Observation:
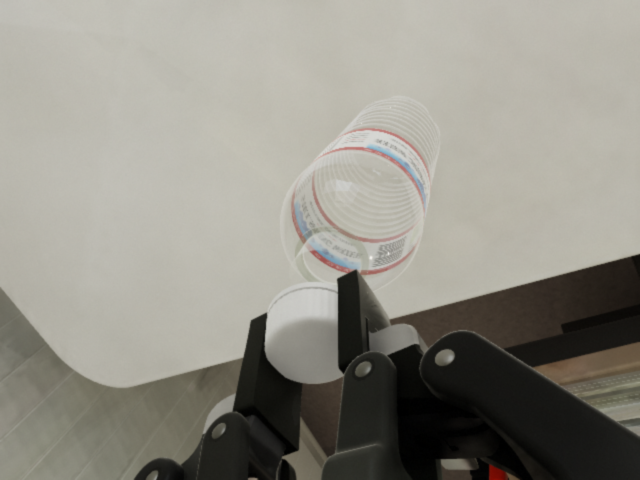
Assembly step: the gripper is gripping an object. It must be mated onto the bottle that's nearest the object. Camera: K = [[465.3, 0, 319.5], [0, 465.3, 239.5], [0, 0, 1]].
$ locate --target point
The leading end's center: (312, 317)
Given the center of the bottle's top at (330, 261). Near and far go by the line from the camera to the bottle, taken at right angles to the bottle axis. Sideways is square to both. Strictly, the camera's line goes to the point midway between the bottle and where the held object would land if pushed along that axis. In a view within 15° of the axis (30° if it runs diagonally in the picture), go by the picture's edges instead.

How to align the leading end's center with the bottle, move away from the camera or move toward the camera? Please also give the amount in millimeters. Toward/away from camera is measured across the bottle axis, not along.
away, 4.8 mm
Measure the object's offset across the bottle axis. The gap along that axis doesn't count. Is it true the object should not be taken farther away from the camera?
No
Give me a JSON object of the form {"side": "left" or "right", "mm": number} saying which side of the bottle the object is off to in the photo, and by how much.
{"side": "right", "mm": 3.5}
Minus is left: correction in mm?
-3.5 mm
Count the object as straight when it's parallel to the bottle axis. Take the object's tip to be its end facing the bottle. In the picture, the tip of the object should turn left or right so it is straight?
right
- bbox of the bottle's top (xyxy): [294, 226, 368, 293]
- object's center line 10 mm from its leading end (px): (313, 341)
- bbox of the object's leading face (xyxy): [267, 281, 358, 349]
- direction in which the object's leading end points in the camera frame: [-0.02, -0.55, 0.83]
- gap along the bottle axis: 39.6 mm
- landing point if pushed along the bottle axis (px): (343, 256)
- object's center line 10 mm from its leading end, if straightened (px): (302, 337)
